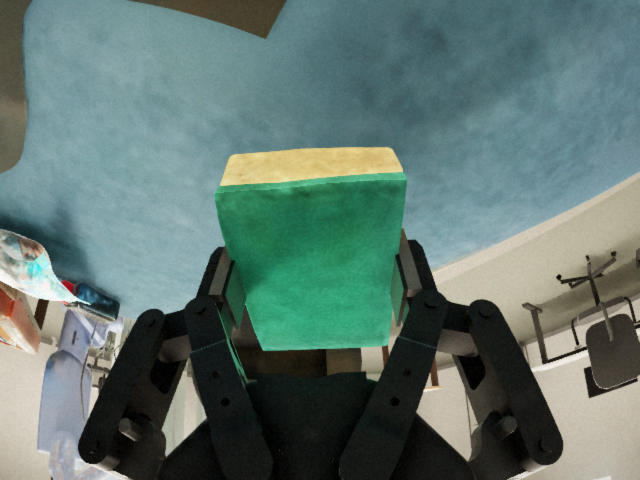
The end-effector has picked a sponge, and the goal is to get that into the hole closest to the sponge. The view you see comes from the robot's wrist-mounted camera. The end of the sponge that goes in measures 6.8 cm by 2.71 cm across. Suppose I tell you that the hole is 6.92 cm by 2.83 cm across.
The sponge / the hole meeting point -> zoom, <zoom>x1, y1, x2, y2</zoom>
<zoom>190, 100, 510, 420</zoom>
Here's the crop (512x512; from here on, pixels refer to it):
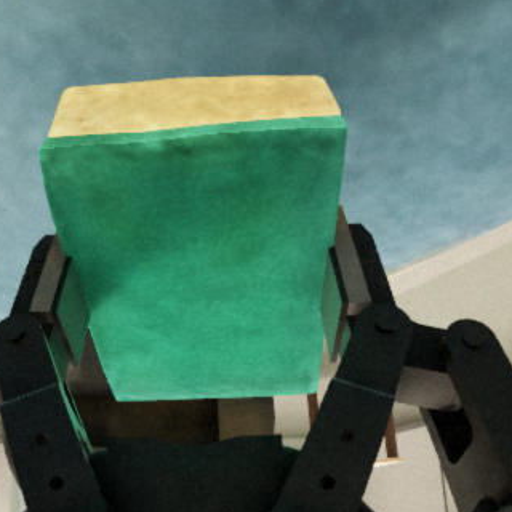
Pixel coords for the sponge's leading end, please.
(214, 369)
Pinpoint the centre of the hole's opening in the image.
(132, 413)
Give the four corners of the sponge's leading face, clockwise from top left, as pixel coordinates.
(122, 342), (306, 334), (316, 395), (114, 403)
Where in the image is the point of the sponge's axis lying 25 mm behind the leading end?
(209, 324)
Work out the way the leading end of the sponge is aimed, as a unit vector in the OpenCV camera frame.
[0.07, 0.76, 0.64]
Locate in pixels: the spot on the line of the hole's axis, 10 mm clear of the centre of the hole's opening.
(127, 408)
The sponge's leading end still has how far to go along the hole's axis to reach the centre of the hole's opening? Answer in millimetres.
Unclear when looking along the axis: roughly 18 to 40 mm. A look from the side would help.
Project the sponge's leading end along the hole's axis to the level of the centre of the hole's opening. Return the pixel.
(216, 390)
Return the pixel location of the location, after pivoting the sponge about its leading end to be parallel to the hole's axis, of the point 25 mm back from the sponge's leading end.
(212, 347)
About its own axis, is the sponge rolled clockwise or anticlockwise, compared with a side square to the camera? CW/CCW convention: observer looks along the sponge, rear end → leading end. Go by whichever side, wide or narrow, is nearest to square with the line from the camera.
clockwise
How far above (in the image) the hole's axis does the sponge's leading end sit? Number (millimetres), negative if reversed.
9.9
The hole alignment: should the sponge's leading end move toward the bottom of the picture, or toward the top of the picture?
down
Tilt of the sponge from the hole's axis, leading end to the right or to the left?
right
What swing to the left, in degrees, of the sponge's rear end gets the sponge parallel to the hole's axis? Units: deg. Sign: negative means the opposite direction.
-2
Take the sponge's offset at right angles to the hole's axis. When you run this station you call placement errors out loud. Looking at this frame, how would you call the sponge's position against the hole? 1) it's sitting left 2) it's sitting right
2
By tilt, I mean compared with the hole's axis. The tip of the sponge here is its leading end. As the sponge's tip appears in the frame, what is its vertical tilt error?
Tip tilted down
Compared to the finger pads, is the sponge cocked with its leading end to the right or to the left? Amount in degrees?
right, 1°
